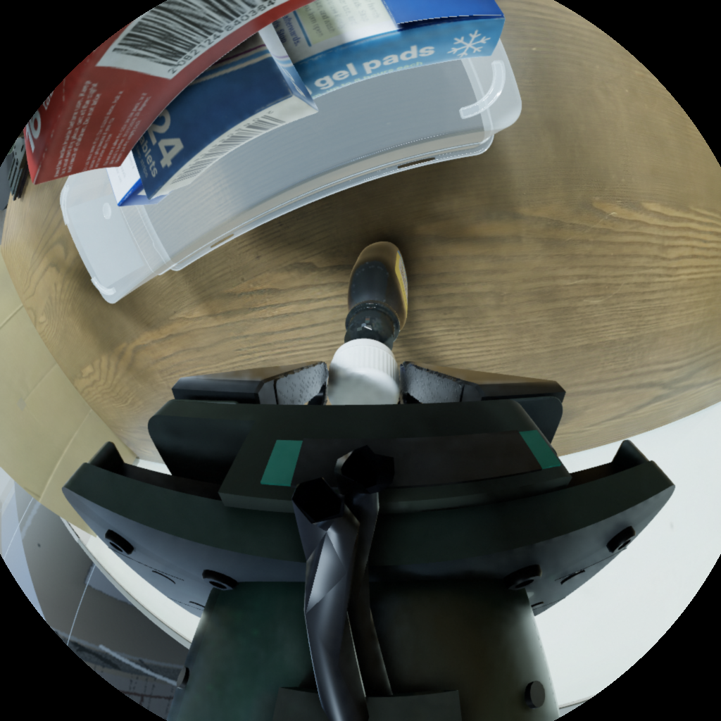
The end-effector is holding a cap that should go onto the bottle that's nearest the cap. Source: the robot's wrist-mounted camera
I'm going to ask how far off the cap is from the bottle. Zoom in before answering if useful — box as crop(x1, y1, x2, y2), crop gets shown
crop(300, 310, 420, 430)
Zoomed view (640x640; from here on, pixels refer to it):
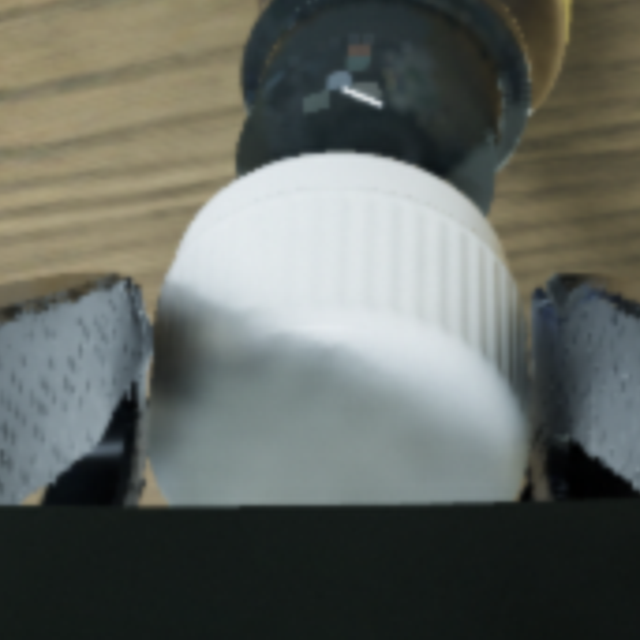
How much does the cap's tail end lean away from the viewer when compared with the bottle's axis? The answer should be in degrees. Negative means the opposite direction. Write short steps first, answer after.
If it were straight, the cap would be seen about 40° from end-on
It's seen about 39° from end-on
Its tail end leans 40 - 39 = 1° toward the viewer, so its leading end points away from the viewer
Final answer: -1
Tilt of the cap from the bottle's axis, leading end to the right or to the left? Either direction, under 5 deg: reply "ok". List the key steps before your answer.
Leading end at (341, 289)
20 mm back along its center line: (337, 456)
If it were straight, that would be at (302, 454)
The difference has a component of 34.0 px to the right
At about 13.17 px/mm, that's 34.0 / 13.17 = 2.6 mm
Its tail end leans asin(2.6 / 20) = 7° that way, so its leading end points to the left
Final answer: Left
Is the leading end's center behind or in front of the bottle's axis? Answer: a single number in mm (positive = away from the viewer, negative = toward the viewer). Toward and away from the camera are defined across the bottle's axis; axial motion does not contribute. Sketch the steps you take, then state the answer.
Leading end at (341, 289), bottle at (363, 177)
Gap along the axis ≈ 13.4 mm
Pushed straight on, it lands at (362, 198)
Its miss has a component of 21.1 px away from the viewer
Scale that way ≈ 8.74 px/mm
Offset = 21.1 / 8.74 = 2.4 mm
Final answer: 2.4
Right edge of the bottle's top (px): (491, 207)
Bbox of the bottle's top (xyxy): [234, 64, 495, 278]
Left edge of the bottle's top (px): (235, 147)
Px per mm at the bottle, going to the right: 10.9
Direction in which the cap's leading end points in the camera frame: [0.03, -0.62, 0.78]
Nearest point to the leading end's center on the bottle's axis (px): (342, 267)
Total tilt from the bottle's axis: 8 deg
